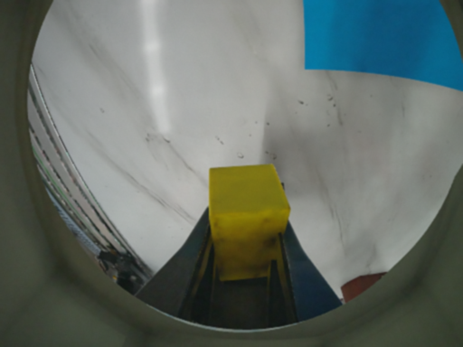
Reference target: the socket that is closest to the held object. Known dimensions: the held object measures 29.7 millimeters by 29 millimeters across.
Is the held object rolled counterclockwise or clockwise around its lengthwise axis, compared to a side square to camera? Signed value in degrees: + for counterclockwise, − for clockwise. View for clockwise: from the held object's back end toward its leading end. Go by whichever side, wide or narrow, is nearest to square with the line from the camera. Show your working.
Across its leading end, its midline runs from x=218, y=259 to x=267, y=255
Square to the camera, that would run from x=218, y=256 to x=267, y=258
So it's rolled about 9° counterclockwise
So: 9
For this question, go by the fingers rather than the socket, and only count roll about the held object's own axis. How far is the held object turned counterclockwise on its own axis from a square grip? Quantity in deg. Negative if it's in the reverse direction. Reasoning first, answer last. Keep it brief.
Across its leading end, its midline runs from x=218, y=259 to x=267, y=255
Square in the fingers, that would run from x=218, y=256 to x=267, y=258
So it's rolled about 9° counterclockwise
So: 9
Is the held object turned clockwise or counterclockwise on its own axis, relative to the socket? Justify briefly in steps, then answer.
Across its leading end, its midline runs from x=218, y=259 to x=267, y=255
Matched to the socket, that would run from x=218, y=256 to x=267, y=258
So it's rolled about 9° counterclockwise
So: counterclockwise
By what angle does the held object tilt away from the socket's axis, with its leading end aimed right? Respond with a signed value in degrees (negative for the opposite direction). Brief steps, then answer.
Leading end at x=243, y=257
50 mm back along its center line: x=245, y=199
If it were straight, that would be at x=246, y=211
The difference has a component of 2.3 px left
At about 2.43 px/mm, that's 2.3 / 2.43 = 0.9 mm
Its back end leans asin(0.9 / 50) = 1° that way, so its leading end points right
So: 1
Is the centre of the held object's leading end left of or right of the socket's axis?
left
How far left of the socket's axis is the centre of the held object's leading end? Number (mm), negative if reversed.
4.4
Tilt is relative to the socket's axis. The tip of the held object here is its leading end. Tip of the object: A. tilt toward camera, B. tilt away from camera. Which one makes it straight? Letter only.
B
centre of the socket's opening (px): x=249, y=261
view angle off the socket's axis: 21 deg
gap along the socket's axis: 6.9 mm
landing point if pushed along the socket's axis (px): x=242, y=261
